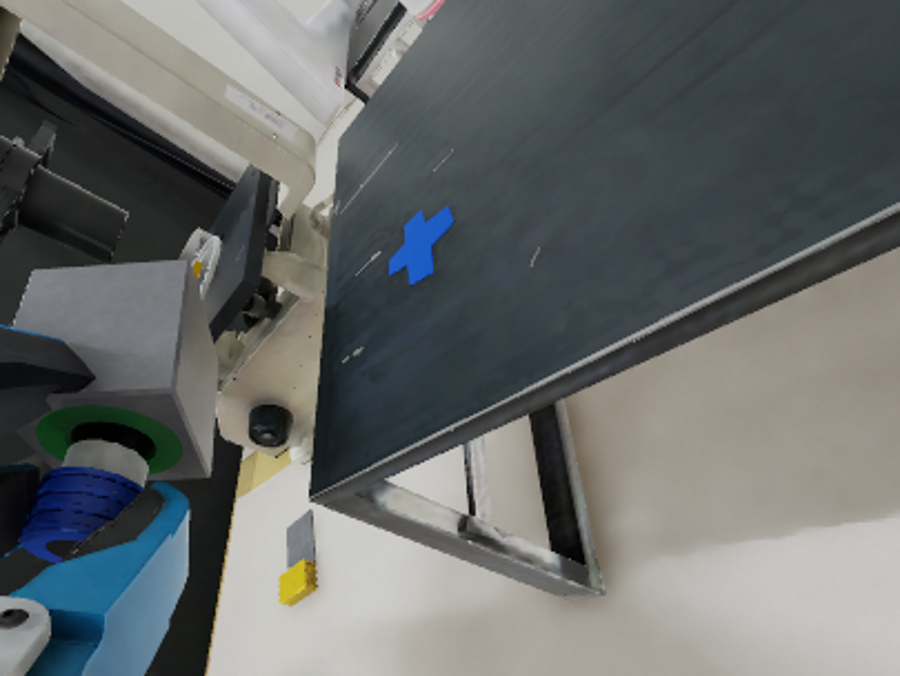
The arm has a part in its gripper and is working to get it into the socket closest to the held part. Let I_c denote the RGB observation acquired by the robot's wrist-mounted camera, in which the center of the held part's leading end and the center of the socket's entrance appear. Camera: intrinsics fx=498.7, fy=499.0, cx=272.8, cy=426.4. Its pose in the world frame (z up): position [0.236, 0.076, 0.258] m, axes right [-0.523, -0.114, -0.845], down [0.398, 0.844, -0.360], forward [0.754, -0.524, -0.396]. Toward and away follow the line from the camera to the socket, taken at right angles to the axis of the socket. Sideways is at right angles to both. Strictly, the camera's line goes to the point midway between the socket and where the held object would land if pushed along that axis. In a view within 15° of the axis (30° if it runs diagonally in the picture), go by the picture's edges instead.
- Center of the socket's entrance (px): [111, 444]
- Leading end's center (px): [109, 459]
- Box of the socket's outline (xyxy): [67, 422, 154, 464]
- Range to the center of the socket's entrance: 21.6 cm
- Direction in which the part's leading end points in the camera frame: [0.08, -0.82, 0.57]
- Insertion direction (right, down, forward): [-0.02, -0.85, 0.53]
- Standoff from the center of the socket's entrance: 0.0071 m
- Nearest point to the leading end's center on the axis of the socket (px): [108, 460]
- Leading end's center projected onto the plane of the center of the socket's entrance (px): [111, 444]
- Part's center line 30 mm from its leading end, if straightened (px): [96, 531]

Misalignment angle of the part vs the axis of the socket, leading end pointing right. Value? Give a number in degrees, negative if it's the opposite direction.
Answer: 6

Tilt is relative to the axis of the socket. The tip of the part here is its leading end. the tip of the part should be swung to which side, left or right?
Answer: left

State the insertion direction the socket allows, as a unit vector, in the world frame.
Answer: [0.07, -0.99, 0.11]

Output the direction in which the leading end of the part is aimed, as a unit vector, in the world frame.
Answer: [0.06, -1.00, 0.00]

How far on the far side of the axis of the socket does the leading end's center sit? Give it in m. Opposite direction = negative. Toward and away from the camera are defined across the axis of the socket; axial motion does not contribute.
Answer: -0.0001

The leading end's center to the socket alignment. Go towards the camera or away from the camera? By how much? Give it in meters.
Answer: Away, 0.0001 m

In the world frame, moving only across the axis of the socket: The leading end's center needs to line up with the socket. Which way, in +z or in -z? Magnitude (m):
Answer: +z, 0.0001 m
